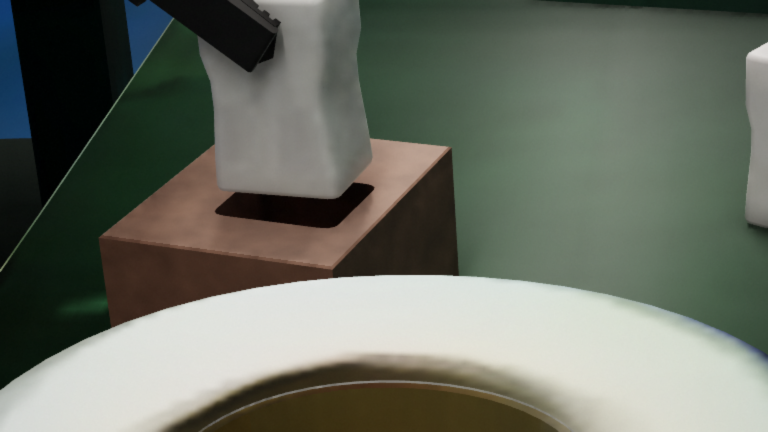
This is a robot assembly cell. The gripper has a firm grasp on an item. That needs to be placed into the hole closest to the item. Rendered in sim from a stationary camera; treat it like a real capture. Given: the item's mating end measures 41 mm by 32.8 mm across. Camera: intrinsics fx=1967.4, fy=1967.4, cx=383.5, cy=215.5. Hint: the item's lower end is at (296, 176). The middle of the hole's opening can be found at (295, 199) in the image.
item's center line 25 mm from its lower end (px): (287, 100)
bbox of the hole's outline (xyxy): [210, 171, 378, 229]
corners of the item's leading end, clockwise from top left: (214, 192), (257, 152), (376, 160), (337, 202)
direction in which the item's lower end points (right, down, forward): [0.08, 0.91, 0.41]
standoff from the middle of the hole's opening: 7 mm
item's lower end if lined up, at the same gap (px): (293, 178)
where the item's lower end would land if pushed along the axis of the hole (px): (298, 197)
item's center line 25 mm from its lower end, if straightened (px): (289, 101)
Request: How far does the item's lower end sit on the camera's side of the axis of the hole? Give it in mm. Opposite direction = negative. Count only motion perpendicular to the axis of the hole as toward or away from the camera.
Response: -1
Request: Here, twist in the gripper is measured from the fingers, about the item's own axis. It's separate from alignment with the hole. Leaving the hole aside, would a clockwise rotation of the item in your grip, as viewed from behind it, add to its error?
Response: No
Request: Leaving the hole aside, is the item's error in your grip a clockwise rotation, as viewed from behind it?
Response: No
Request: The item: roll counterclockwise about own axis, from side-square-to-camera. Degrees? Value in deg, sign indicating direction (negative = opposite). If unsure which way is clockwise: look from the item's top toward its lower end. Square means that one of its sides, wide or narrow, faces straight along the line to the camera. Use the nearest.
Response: -25
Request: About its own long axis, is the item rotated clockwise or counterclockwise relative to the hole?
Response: counterclockwise
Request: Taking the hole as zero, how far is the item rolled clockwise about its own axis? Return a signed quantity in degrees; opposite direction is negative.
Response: -3
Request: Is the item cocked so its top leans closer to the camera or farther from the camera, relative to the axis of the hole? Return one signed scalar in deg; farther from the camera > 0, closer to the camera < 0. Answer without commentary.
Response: +1
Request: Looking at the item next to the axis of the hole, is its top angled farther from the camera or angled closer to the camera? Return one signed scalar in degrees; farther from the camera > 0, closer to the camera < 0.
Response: +1
